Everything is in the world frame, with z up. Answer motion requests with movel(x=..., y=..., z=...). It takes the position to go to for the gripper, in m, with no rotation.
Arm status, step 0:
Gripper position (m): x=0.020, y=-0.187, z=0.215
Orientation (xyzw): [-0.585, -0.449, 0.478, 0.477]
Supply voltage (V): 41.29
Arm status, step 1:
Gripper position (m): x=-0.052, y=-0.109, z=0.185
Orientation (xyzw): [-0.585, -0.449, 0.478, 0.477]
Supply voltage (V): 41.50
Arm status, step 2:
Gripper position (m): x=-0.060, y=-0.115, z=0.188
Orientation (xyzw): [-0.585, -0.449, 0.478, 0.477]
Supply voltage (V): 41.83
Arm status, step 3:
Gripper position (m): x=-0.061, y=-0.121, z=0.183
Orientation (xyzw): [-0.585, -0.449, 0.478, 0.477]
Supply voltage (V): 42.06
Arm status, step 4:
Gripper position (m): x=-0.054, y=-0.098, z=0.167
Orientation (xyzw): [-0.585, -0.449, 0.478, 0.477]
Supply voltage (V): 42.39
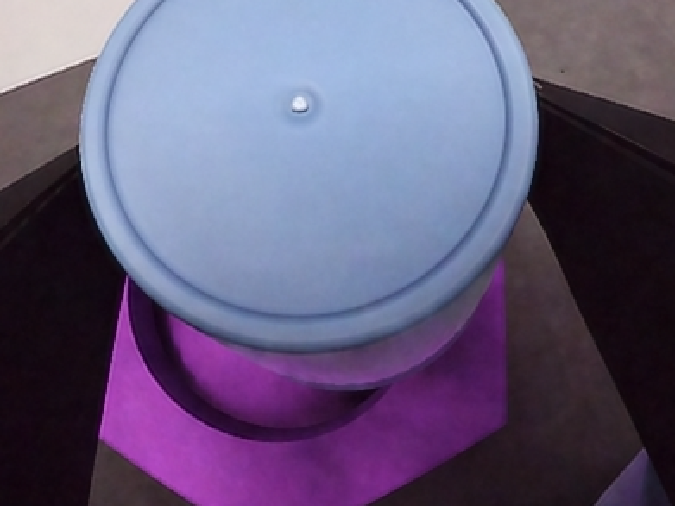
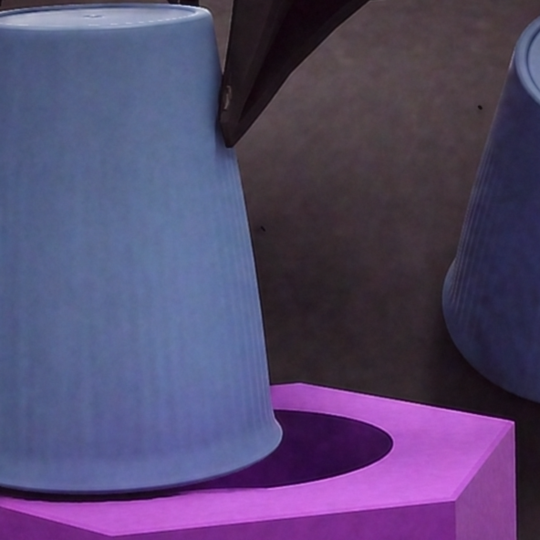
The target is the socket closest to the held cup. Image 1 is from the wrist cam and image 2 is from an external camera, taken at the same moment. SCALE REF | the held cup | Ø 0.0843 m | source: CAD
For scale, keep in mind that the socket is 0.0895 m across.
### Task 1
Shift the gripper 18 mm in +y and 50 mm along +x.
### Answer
movel(x=-0.004, y=-0.080, z=0.167)
